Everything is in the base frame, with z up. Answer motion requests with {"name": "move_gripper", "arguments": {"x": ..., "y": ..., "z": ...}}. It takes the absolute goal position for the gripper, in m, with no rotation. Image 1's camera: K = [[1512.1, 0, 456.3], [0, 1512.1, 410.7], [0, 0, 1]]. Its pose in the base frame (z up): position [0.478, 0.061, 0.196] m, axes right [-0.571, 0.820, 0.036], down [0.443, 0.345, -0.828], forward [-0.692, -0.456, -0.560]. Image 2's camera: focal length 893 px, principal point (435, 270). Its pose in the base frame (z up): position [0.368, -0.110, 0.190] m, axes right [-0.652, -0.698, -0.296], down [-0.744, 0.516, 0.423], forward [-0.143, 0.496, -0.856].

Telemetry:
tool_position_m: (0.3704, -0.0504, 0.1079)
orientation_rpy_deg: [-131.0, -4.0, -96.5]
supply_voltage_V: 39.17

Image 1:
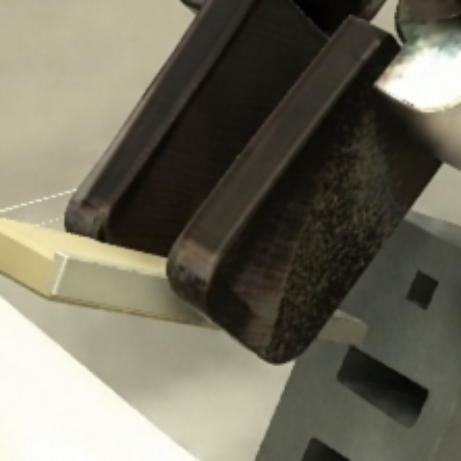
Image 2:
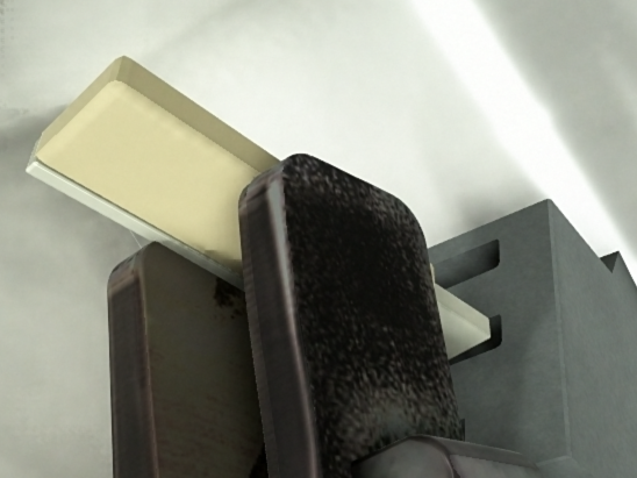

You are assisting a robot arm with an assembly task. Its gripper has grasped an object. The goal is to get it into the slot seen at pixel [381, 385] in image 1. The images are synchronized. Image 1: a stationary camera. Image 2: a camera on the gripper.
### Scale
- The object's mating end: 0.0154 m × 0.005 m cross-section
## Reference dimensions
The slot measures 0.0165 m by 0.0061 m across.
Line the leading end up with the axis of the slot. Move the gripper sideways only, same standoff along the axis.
{"name": "move_gripper", "arguments": {"x": 0.3746, "y": -0.0456, "z": 0.1026}}
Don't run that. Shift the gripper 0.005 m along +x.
{"name": "move_gripper", "arguments": {"x": 0.3754, "y": -0.0504, "z": 0.1079}}
